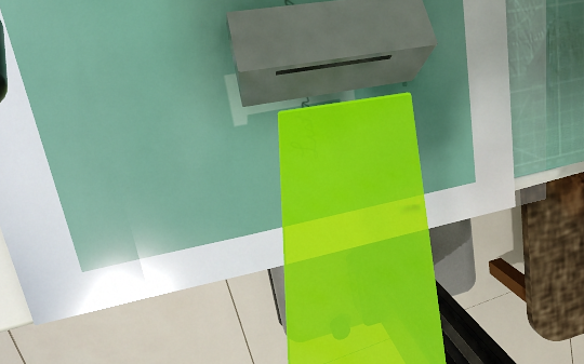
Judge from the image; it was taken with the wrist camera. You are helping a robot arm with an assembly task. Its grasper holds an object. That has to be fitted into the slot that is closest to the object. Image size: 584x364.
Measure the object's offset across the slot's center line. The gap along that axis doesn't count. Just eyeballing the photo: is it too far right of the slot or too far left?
It's too far left.
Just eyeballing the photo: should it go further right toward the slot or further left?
It should go further right.
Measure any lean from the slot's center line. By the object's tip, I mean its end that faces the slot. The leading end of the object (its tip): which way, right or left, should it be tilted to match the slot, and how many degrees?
Left, 10°
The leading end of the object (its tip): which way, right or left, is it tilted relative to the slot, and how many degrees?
Right, 10°
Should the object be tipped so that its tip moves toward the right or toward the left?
Its tip should move toward the left.
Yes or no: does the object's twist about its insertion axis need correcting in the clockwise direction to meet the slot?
Yes
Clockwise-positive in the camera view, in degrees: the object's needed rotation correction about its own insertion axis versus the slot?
21°
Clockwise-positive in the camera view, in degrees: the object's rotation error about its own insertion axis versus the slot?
-21°
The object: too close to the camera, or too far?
Too close
